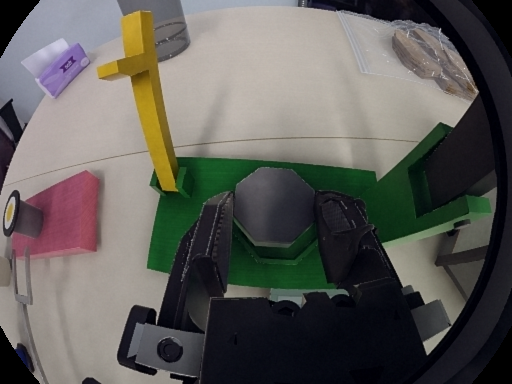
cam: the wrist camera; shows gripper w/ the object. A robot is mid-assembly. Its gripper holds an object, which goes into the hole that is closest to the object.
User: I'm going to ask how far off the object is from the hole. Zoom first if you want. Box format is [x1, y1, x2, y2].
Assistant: [200, 130, 370, 300]
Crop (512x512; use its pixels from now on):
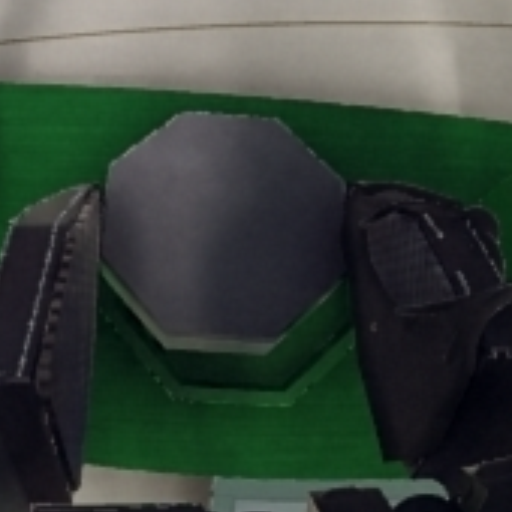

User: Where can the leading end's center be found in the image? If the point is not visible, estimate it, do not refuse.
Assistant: (221, 240)

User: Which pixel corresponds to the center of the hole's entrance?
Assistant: (240, 268)

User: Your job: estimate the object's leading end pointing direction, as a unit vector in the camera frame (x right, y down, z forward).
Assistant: [-0.01, 0.45, 0.90]

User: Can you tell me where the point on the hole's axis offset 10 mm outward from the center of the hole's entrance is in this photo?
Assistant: (245, 255)

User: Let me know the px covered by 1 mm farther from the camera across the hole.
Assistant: 4.8

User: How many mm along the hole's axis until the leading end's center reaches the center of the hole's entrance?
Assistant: Can't tell exactly from nearly end-on: about 0 to 9 mm. A look from the side would settle it.

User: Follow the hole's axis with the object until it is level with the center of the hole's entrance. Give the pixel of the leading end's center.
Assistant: (219, 247)

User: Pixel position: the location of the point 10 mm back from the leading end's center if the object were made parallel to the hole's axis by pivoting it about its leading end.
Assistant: (224, 225)

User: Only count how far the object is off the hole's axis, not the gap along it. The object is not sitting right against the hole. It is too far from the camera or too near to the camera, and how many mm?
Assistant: Too far from the camera, by 3.0 mm.

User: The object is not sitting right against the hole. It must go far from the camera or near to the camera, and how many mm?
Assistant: Near to the camera, by 3.0 mm.

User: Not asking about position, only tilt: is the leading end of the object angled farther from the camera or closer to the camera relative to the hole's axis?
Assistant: closer
